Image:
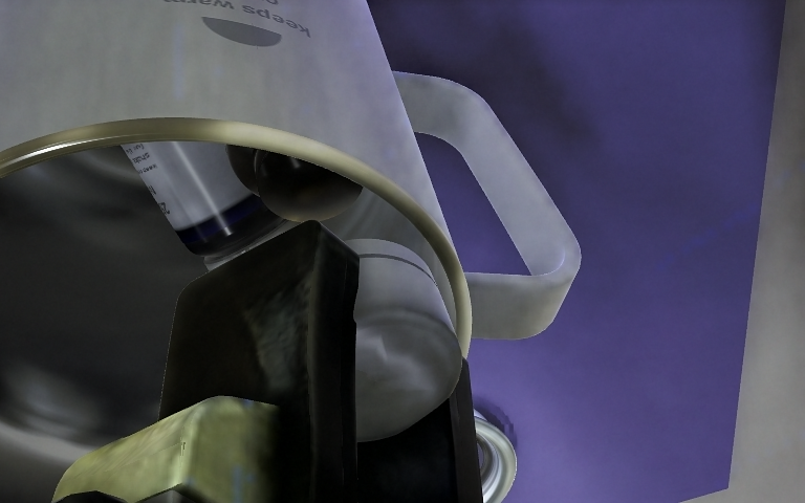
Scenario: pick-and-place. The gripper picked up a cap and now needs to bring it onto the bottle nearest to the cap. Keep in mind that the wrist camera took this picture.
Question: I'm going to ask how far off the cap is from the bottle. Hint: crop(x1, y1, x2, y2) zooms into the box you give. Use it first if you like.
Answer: crop(120, 0, 590, 470)
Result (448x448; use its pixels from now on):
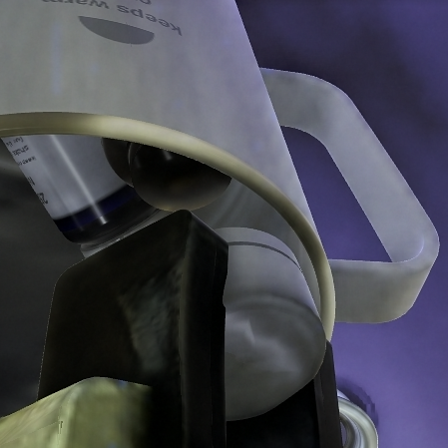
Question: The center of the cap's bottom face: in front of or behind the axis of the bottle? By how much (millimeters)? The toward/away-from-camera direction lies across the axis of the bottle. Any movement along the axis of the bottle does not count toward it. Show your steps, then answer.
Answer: Leading end at [221, 291], bottle at [183, 172]
Gap along the axis ≈ 28.4 mm
Pushed straight on, it lands at [192, 161]
Its miss has a component of 8.9 px toward the viewer
Scale that way ≈ 5.15 px/mm
Offset = 8.9 / 5.15 = 1.7 mm
Answer: In front, 1.7 mm
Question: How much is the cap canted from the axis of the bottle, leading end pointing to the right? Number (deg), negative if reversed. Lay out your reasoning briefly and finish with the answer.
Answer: Leading end at [221, 291]
10 mm back along its center line: [237, 344]
If it were straight, that would be at [233, 348]
The difference has a component of 4.9 px to the right
At about 8.21 px/mm, that's 4.9 / 8.21 = 0.6 mm
Its back end leans asin(0.6 / 10) = 3° that way, so its leading end points to the left
Answer: -3
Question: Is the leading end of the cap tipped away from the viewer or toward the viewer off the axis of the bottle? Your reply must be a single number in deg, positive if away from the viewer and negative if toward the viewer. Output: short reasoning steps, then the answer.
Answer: If it were straight, the cap would be seen about 46° from end-on
It's seen about 43° from end-on
Its back end leans 46 - 43 = 3° toward the viewer, so its leading end points away from the viewer
Answer: +3
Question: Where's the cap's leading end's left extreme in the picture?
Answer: [140, 311]
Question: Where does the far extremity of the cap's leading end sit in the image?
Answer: [232, 346]
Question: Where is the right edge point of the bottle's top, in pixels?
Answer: [234, 161]
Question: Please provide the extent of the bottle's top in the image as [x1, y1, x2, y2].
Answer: [131, 129, 234, 212]
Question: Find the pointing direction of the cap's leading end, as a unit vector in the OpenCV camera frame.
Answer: [-0.25, -0.61, 0.75]
